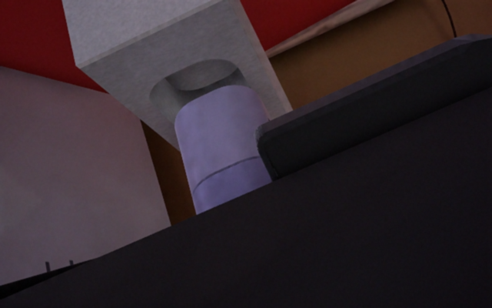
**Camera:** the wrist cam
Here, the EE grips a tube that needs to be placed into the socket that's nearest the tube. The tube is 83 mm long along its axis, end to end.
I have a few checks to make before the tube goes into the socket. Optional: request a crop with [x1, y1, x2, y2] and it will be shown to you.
[100, 10, 330, 240]
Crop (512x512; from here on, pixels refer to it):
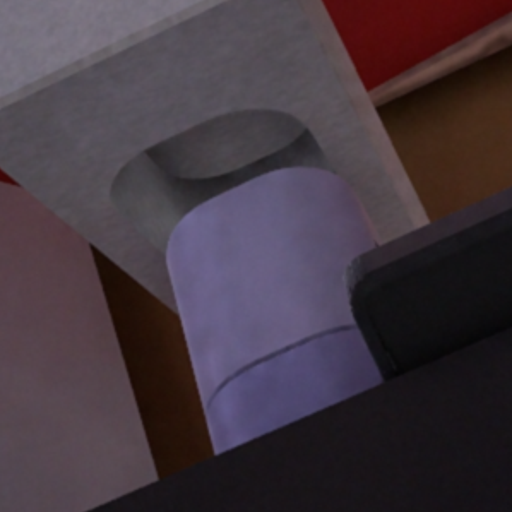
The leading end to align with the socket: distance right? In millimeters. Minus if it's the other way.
-3
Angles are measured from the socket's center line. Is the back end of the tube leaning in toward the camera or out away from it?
toward
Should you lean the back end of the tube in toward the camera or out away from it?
away
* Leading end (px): (295, 277)
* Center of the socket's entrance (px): (245, 210)
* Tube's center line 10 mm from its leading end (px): (320, 349)
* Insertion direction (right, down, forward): [-0.30, -0.86, 0.41]
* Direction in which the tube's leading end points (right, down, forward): [-0.27, -0.78, 0.56]
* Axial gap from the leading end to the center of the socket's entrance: 11 mm
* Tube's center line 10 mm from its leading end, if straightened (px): (323, 356)
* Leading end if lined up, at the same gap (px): (271, 288)
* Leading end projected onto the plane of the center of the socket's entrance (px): (268, 199)
